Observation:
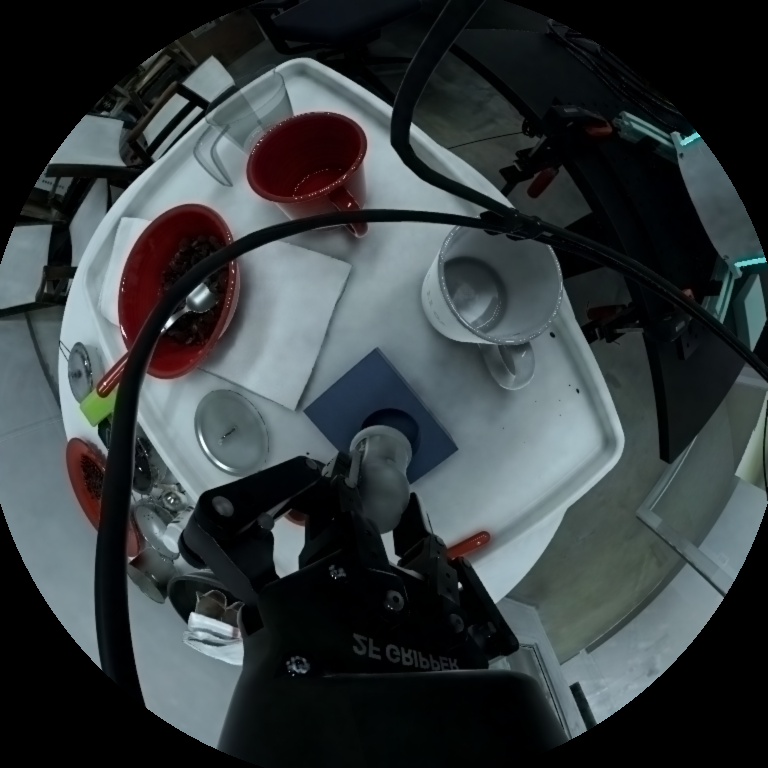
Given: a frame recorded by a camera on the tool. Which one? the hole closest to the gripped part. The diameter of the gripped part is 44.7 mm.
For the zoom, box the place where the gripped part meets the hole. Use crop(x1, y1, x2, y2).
crop(270, 380, 470, 580)
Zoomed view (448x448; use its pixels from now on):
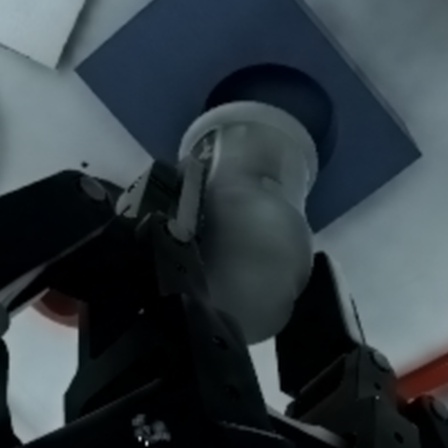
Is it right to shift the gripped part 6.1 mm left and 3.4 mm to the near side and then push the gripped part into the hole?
No. That move goes the wrong way. Tilt the gripped part's back end 6° to the near side, pivoting on its leading end. Move the gripped part 6.1 mm right and 3.4 mm to the near side. Then slide it straight in.
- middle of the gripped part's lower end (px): (247, 162)
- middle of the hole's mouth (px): (268, 130)
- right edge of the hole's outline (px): (337, 135)
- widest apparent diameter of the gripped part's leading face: 138 px
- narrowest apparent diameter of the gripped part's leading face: 118 px
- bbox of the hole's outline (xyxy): [199, 64, 337, 192]
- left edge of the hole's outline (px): (198, 125)
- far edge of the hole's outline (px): (263, 193)
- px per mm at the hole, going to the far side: 2.6
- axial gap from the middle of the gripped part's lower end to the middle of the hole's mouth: 21.5 mm
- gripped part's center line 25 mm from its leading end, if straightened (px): (243, 196)
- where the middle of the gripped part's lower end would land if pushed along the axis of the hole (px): (250, 138)
